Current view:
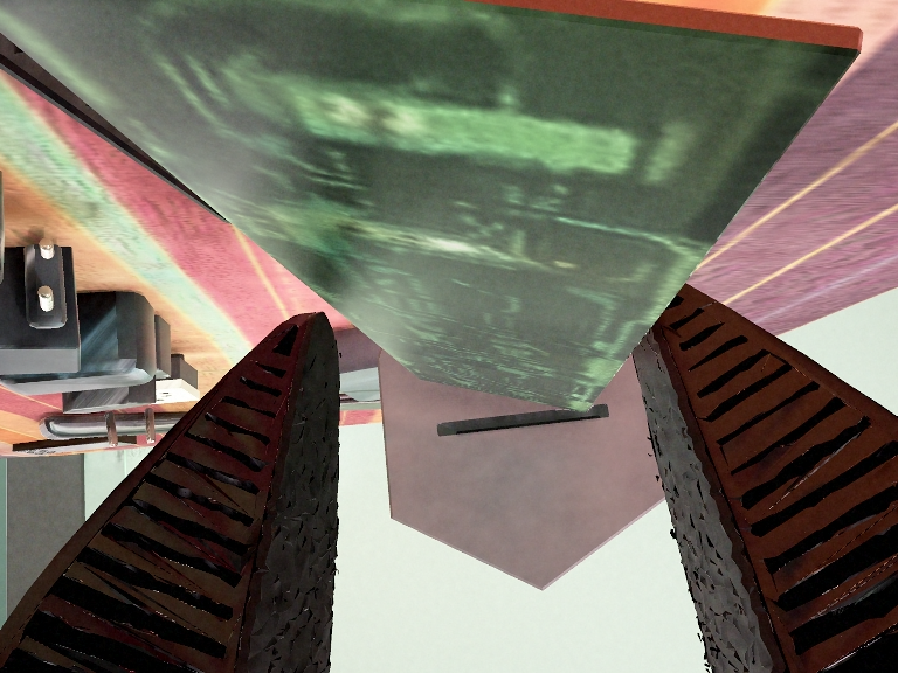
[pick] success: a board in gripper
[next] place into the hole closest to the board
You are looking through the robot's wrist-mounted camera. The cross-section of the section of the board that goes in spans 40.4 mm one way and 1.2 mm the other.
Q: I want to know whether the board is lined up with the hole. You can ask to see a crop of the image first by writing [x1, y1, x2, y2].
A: [290, 160, 660, 530]
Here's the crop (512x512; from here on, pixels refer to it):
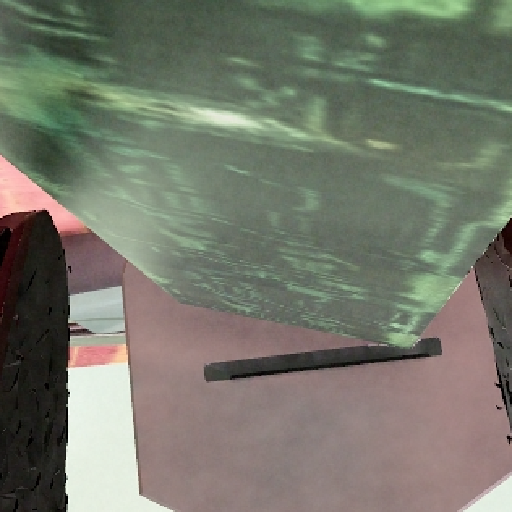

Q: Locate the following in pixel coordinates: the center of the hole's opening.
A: (321, 359)

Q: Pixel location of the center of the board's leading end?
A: (293, 322)

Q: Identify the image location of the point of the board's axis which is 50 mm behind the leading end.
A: (274, 278)

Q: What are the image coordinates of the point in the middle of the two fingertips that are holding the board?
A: (254, 188)

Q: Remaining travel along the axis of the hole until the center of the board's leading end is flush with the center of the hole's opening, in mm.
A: Can't tell exactly when looking along the axis: probably 0 to 13 mm. A look from the side would settle it.

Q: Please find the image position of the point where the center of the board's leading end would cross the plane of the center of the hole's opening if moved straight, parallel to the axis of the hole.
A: (297, 328)

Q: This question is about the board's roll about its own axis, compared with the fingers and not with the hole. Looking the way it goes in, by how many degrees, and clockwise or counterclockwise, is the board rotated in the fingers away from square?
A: It's rotated 18° clockwise away from square.

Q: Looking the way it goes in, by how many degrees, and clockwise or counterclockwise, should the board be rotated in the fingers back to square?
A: It should be rotated 18° counterclockwise back to square.

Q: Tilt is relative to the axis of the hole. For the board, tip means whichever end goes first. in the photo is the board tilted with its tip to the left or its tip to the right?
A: left

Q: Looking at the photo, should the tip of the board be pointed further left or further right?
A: It should be pointed further right.

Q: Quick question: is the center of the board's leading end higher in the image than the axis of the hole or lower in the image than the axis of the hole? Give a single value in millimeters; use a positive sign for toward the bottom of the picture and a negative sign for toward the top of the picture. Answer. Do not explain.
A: -5.7

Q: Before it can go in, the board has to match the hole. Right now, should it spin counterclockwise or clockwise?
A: counterclockwise

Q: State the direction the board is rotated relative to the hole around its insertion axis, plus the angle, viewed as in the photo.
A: clockwise, 18°
